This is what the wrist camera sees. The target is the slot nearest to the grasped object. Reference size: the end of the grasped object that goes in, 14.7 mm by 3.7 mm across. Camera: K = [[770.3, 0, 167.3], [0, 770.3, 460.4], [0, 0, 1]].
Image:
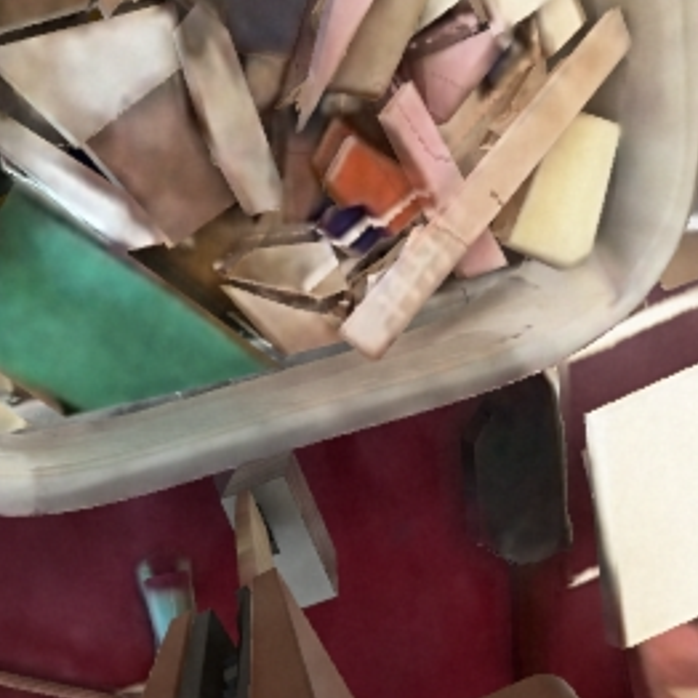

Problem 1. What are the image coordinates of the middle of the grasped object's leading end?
(251, 510)

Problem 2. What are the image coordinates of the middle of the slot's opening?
(262, 530)

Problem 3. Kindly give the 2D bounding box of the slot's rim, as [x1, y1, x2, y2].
[244, 502, 280, 558]

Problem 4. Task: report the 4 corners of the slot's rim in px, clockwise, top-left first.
(244, 508), (258, 502), (280, 552), (266, 558)

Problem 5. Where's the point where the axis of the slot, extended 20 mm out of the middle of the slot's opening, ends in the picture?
(255, 553)

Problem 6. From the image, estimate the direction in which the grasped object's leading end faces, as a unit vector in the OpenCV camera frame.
[0.08, -0.22, 0.97]

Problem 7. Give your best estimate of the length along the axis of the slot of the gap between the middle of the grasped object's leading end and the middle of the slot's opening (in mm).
2 mm

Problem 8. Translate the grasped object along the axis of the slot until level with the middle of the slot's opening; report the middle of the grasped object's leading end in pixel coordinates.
(252, 508)

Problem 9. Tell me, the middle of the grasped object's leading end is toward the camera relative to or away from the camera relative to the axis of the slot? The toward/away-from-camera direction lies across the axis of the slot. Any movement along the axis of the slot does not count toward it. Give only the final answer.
Toward

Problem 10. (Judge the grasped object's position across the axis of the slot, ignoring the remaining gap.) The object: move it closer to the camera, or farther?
Farther

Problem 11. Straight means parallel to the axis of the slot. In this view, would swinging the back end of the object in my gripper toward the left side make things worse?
No

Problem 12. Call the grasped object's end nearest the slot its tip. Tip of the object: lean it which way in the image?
Right

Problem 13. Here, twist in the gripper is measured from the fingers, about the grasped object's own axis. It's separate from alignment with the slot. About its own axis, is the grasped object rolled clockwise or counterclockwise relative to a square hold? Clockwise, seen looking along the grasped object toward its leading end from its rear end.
Clockwise

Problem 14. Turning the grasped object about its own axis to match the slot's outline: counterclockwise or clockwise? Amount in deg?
Counterclockwise, 1.1°
